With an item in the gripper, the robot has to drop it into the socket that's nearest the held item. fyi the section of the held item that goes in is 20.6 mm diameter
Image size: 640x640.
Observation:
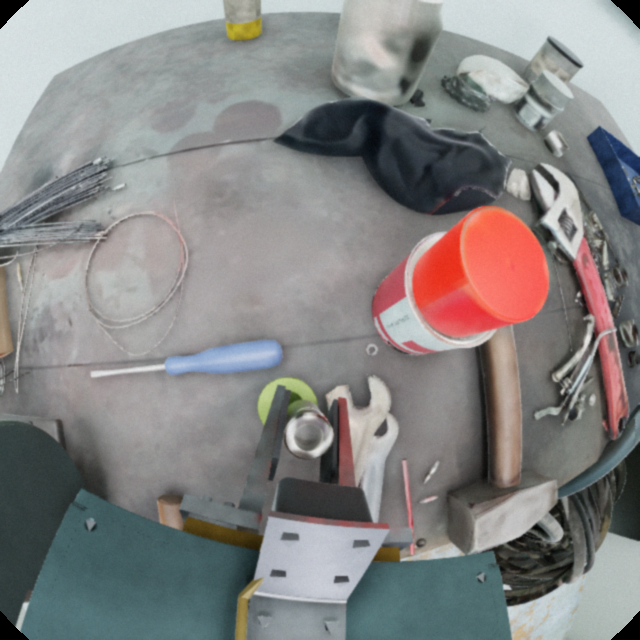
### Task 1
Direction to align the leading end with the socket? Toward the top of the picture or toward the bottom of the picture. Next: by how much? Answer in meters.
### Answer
up, 0.0031 m
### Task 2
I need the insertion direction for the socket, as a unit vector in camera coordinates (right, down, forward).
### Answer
[-0.09, 0.17, 0.98]
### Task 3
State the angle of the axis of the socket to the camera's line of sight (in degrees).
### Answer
7°
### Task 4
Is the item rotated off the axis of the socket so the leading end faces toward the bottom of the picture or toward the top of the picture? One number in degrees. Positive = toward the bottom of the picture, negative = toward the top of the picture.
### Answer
-3
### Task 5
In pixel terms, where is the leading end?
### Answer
[302, 416]
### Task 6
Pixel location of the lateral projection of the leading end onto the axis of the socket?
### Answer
[286, 411]
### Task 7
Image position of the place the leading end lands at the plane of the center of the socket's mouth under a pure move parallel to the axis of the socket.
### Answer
[301, 412]
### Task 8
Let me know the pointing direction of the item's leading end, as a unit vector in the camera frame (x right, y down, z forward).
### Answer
[-0.12, 0.12, 0.98]
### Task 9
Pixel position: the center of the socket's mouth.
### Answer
[287, 407]
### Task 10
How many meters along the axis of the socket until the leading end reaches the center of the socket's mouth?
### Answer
Unclear from nearly end-on: roughly 0.0120 to 0.0320 m. A side view would settle it.
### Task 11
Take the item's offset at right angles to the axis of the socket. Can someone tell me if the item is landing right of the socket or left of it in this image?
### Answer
It's landing right of it.
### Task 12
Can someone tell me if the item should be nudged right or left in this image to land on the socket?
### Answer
It should be nudged left.
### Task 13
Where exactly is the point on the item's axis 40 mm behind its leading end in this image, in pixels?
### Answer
[308, 434]
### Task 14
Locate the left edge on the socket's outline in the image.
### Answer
[270, 407]
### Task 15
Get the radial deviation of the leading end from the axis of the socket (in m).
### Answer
0.0096 m
